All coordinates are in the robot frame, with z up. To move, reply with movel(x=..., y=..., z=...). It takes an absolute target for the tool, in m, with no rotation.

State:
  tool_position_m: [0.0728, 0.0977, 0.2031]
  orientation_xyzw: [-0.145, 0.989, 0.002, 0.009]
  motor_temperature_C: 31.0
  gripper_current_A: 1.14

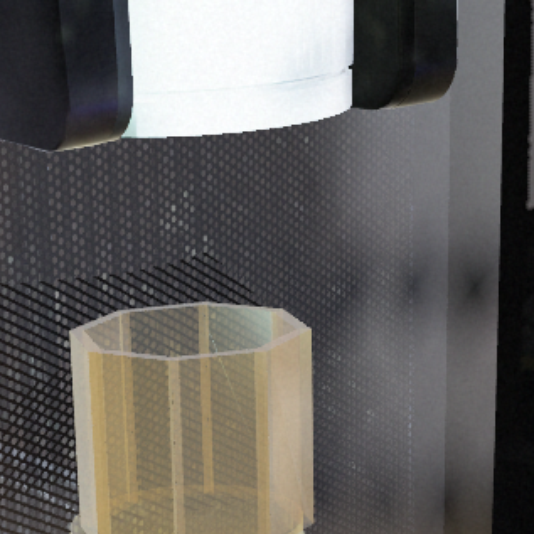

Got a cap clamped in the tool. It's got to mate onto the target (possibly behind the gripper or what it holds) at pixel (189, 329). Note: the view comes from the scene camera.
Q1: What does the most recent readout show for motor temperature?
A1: 31.0 C

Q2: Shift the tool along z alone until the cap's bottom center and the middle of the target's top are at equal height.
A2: movel(x=0.0728, y=0.0977, z=0.1805)
